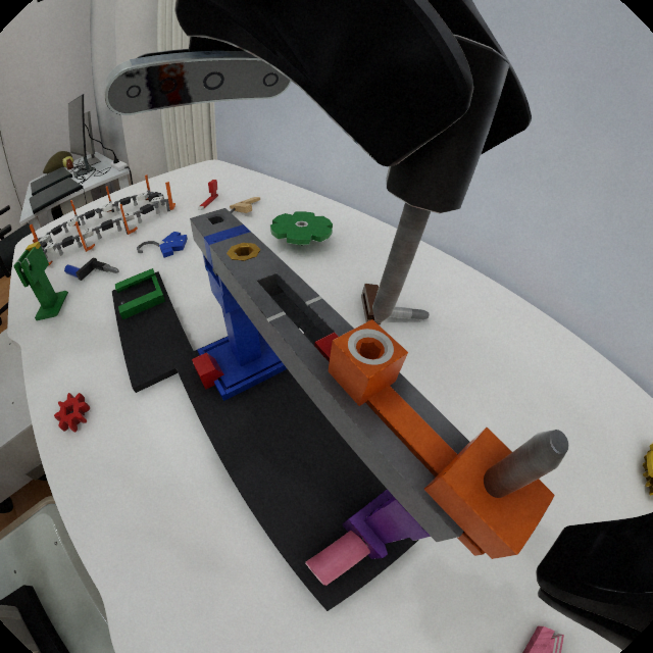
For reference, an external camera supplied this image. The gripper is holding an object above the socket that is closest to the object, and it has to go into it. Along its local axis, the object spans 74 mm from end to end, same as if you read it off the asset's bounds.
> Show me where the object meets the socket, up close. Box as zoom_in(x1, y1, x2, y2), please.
zoom_in(250, 190, 460, 400)
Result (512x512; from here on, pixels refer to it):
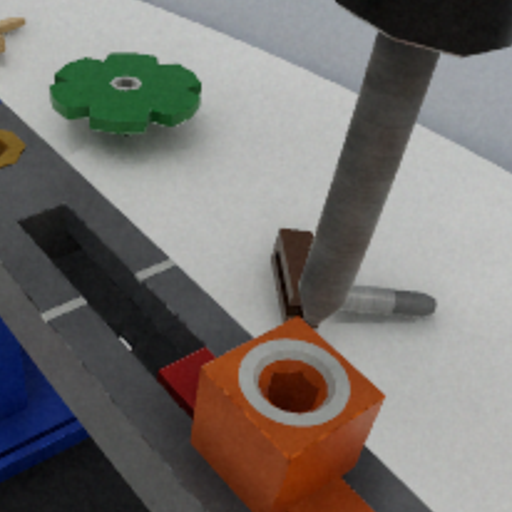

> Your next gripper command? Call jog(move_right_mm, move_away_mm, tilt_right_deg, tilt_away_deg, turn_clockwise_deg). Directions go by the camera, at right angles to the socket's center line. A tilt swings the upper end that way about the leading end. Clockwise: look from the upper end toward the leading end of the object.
jog(-0.1, -0.1, -3, 2, 0)
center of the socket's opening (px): (294, 380)
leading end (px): (312, 319)
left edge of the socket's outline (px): (257, 369)
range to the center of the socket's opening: 9.8 cm
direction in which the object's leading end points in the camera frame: [-0.12, 0.65, 0.75]
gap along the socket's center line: 11.4 mm
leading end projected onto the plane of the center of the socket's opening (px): (295, 380)
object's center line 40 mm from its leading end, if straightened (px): (392, 3)
